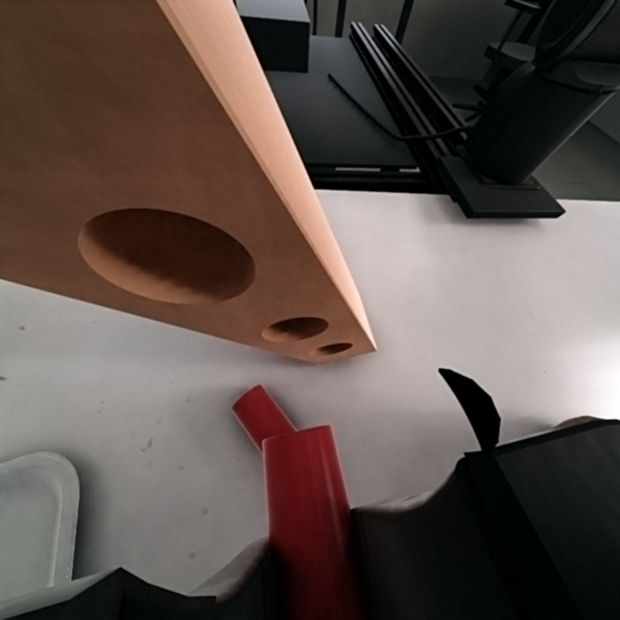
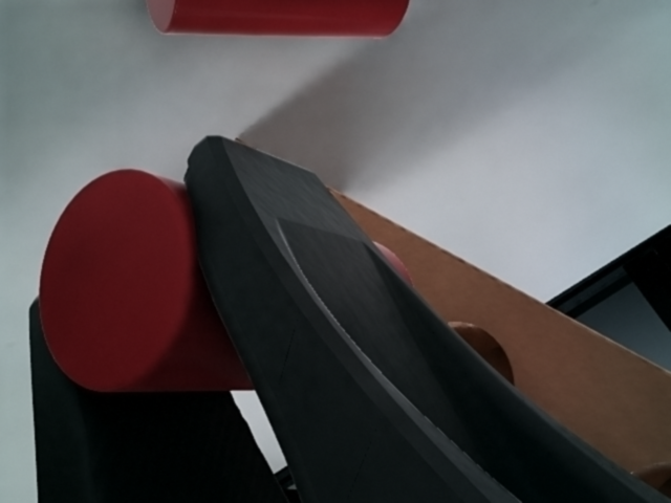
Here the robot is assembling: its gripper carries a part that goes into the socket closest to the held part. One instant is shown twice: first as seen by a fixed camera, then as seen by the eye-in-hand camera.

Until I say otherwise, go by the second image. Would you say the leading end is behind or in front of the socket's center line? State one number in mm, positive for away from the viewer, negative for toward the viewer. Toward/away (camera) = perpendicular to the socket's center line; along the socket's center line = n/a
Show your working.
The second image: leading end at (351, 313), socket at (450, 388)
The first image: leading end at (297, 431), socket at (296, 331)
Let g be the gap along the axis, d the offset away from the second image's camera, and s the offset downward in the second image
s ≈ -8.1 mm
In the second image it looks 17.5 mm out along the axis: 0.47 g + 0.88 d + 0.05 s = 17.5
In the first image it looks 34.5 mm out along the axis: 0.94 g + 0.25 d - 0.22 s = 34.5
Solving: g = 34.3 mm, d = 2.0 mm
So: +2.0
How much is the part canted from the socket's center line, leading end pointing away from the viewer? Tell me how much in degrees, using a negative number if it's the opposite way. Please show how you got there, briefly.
If it were straight, the part would be seen about 37° from end-on
It's seen about 32° from end-on
Its tail end leans 37 - 32 = 5° toward the viewer, so its leading end points away from the viewer
So: +5
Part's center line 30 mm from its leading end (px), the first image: (316, 559)
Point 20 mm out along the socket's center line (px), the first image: (304, 384)
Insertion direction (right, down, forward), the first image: [-0.17, -0.89, 0.42]
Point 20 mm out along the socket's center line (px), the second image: (396, 376)
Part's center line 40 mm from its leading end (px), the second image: (168, 286)
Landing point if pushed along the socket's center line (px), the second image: (450, 345)
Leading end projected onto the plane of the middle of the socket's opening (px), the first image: (285, 338)
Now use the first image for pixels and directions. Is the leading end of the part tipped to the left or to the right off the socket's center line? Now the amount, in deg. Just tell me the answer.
Left, 1°
